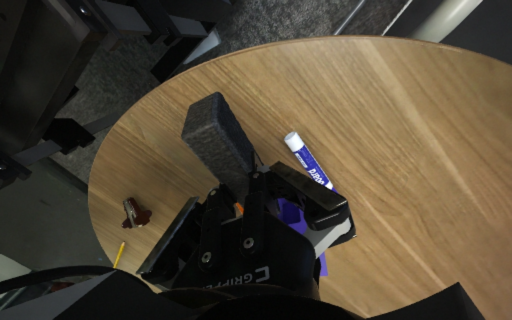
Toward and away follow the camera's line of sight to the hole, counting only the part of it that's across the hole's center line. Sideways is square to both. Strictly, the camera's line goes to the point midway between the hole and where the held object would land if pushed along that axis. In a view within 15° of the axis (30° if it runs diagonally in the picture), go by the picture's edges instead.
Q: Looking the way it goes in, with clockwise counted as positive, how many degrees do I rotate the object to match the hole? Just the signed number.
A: +10
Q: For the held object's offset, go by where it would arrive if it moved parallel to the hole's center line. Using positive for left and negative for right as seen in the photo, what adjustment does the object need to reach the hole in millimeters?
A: -16.4 mm
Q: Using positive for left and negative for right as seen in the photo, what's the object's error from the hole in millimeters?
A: +16.4 mm
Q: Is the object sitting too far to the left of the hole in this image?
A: Yes
